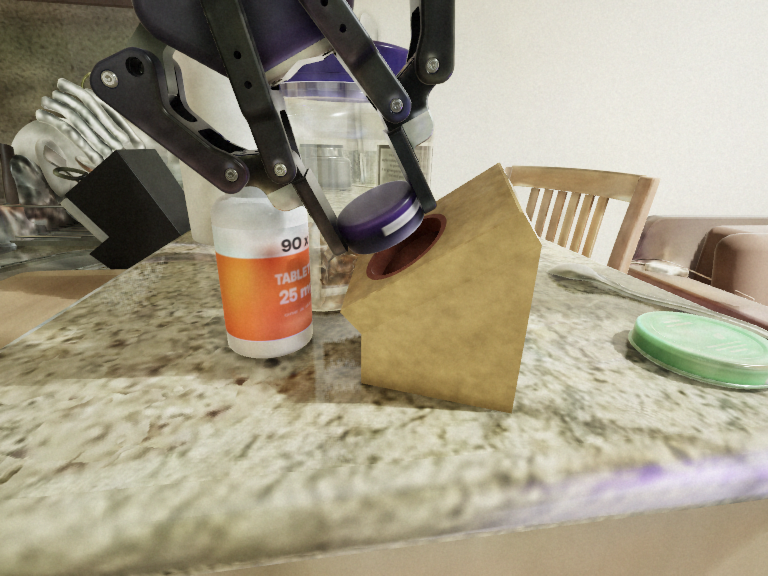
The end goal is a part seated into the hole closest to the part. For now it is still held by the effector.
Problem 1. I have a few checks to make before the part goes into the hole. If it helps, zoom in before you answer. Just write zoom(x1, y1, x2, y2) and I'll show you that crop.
zoom(310, 160, 480, 330)
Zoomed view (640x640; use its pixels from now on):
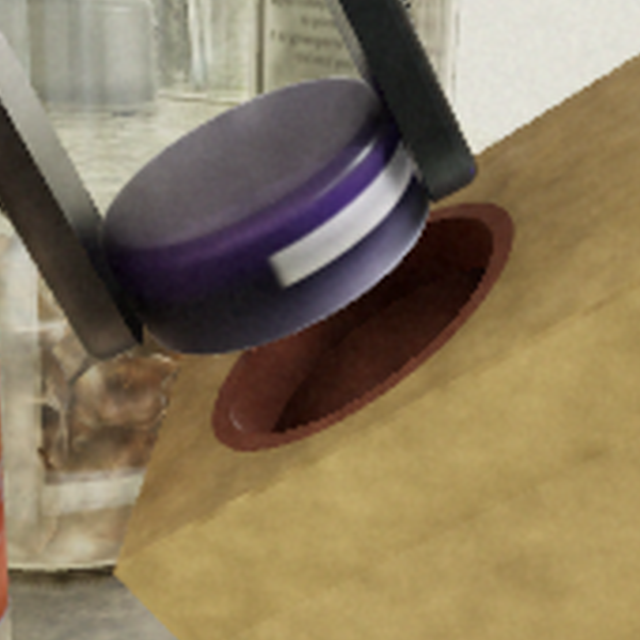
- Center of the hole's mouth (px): (356, 322)
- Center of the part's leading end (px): (286, 259)
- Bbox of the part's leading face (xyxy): [148, 169, 432, 358]
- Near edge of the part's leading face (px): (327, 319)
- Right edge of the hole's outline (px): (484, 222)
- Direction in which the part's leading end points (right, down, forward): [0.43, 0.73, 0.53]
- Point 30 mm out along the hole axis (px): (217, 141)
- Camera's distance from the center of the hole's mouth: 18.7 cm
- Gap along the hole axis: 12.9 mm
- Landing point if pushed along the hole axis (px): (344, 333)
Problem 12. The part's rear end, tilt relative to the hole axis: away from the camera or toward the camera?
Toward
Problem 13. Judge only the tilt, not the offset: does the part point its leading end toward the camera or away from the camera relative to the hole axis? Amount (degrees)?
Away, 7°
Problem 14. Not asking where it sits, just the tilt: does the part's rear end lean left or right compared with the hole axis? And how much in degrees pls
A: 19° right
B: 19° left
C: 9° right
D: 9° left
C
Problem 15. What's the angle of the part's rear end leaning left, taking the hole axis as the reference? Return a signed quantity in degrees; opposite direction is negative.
-9
